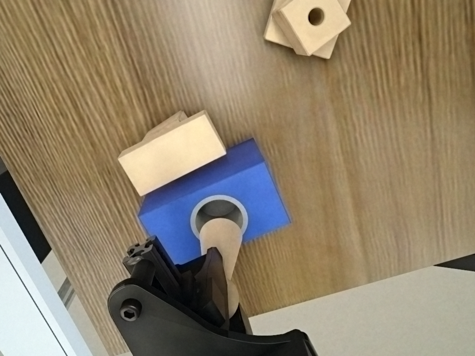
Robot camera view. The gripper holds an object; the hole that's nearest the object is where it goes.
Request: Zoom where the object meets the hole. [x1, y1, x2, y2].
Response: [170, 170, 270, 270]
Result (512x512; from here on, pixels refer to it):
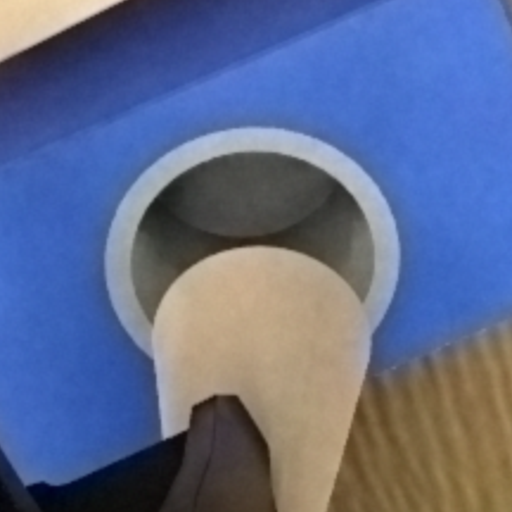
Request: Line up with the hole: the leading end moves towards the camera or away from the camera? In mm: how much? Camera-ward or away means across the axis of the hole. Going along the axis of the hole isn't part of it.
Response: towards, 0.4 mm
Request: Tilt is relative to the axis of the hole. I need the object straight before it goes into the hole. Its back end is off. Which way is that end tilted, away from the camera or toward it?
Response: Away from the camera.
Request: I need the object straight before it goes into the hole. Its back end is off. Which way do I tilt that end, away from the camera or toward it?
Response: Toward the camera.
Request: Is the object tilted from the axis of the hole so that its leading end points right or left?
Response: right
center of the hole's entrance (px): (253, 263)
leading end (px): (262, 338)
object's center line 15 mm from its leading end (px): (255, 419)
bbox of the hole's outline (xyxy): [130, 151, 374, 370]
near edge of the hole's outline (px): (244, 151)
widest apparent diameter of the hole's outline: 244 px
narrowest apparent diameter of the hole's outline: 217 px
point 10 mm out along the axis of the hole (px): (256, 303)
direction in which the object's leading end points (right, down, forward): [0.00, -0.41, 0.91]
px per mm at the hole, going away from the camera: 7.4
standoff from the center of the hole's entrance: 17.4 mm
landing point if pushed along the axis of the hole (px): (256, 265)
